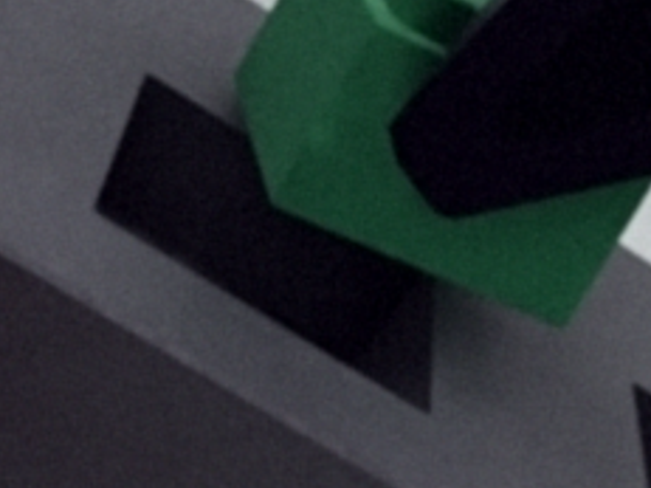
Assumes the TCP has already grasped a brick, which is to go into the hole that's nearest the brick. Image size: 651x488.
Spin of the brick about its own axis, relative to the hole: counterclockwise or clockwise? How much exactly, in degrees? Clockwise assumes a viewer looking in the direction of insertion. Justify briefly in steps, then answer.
Across its leading end, its midline runs from [250, 135] to [528, 258]
Matched to the hole, that would run from [249, 124] to [533, 270]
So it's rolled about 11° counterclockwise
Final answer: Counterclockwise, 11 deg
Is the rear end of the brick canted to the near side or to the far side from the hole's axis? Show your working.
Leading end at [393, 198]
10 mm back along its center line: [444, 113]
If it were straight, that would be at [453, 121]
The difference has a component of 1.5 px to the far side
At about 3.06 px/mm, that's 1.5 / 3.06 = 0.5 mm
Its rear end leans asin(0.5 / 10) = 3° that way, so its leading end points to the near side
Final answer: Far side
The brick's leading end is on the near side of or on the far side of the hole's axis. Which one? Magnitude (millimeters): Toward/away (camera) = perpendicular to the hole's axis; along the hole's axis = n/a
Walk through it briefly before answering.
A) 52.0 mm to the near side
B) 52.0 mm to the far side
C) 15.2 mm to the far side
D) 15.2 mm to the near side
Leading end at [393, 198], hole at [281, 235]
Gap along the axis ≈ 3.9 mm
Pushed straight in, it lands at [371, 228]
Its miss has a component of 58.8 px to the far side
Scale that way ≈ 3.87 px/mm
Offset = 58.8 / 3.87 = 15.2 mm
Final answer: C
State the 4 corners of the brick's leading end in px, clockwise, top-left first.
[231, 73], [495, 193], [566, 331], [271, 205]
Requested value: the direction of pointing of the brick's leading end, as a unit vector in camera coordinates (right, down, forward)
[-0.52, 0.83, 0.23]
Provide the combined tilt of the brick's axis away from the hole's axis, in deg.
7 deg
